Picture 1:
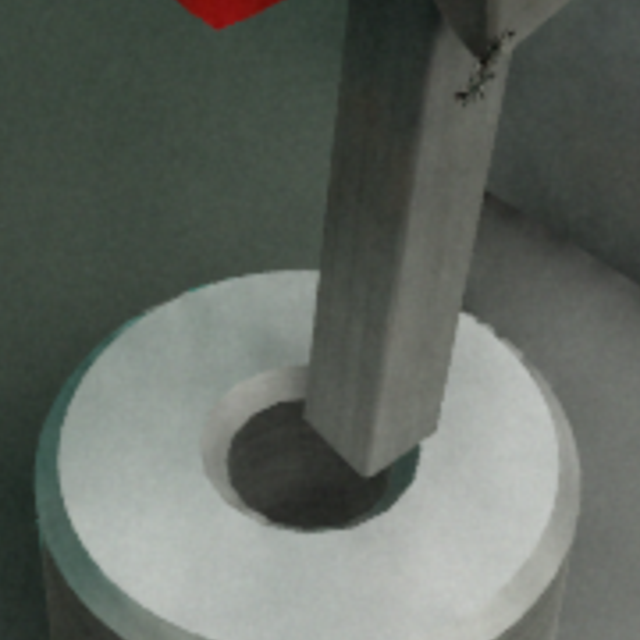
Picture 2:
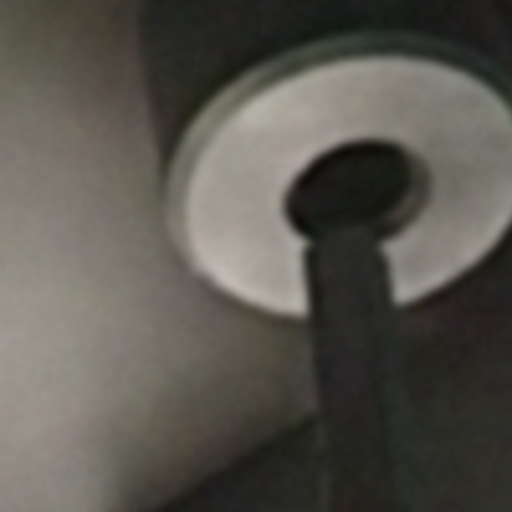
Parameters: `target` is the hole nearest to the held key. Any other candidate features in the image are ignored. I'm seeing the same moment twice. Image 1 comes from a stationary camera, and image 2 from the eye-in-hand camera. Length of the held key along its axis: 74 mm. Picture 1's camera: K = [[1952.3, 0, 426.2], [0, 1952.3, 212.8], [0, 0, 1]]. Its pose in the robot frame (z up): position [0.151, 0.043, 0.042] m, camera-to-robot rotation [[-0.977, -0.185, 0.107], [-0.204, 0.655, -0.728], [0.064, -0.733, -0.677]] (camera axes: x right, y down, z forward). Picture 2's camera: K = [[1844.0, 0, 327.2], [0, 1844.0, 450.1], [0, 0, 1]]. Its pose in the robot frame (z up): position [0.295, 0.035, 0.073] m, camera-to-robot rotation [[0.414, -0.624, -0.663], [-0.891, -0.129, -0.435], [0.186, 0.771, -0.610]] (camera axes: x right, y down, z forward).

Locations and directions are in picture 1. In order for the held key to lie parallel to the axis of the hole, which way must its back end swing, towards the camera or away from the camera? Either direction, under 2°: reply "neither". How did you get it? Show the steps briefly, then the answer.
If it were straight, the held key would be seen about 41° from end-on
It's seen about 36° from end-on
Its back end leans 41 - 36 = 5° towards the camera, so its leading end points away from the camera
So: away
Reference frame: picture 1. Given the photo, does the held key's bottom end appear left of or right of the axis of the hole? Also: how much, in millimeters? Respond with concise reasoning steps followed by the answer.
Leading end at (369, 424), hole at (310, 445)
Gap along the axis ≈ 4.4 mm
Pushed straight in, it lands at (367, 461)
Its miss has a component of 57.2 px right
Scale that way ≈ 12.49 px/mm
Offset = 57.2 / 12.49 = 4.6 mm
So: 4.6 mm right
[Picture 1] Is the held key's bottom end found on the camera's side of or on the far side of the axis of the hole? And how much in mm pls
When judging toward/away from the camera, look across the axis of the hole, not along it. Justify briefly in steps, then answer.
Picture 1: leading end at (369, 424), hole at (310, 445)
Picture 2: leading end at (344, 250), hole at (357, 195)
Let g be the gap along the axis, d the offset away from picture 1's camera, and s the offset to the right in picture 1
s ≈ 4.6 mm
In picture 1 it looks 1.8 mm out along the axis: 0.65 g + 0.76 d - 0.02 s = 1.8
In picture 2 it looks -3.2 mm across the axis (right is positive): 0.9 d - 0.43 s = -3.2
Solving: g = 4.5 mm, d = -1.4 mm
So: 1.4 mm to the camera's side
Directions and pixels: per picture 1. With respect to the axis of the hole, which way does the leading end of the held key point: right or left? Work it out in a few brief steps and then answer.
Leading end at (369, 424)
30 mm back along its center line: (409, 164)
If it were straight, that would be at (389, 133)
The difference has a component of 20.8 px right
At about 14.82 px/mm, that's 20.8 / 14.82 = 1.4 mm
Its back end leans asin(1.4 / 30) = 3° that way, so its leading end points left
So: left
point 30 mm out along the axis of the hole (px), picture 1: (321, 165)
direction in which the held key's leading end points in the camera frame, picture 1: [-0.11, 0.66, 0.74]
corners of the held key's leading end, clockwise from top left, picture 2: (297, 244), (358, 216), (391, 257), (331, 283)
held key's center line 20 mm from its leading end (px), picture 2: (360, 384)
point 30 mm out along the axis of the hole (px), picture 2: (413, 390)
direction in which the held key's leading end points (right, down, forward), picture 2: [-0.08, -0.80, 0.60]
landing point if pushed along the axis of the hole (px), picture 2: (337, 224)
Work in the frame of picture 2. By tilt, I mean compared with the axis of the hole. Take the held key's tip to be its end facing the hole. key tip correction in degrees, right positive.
-6
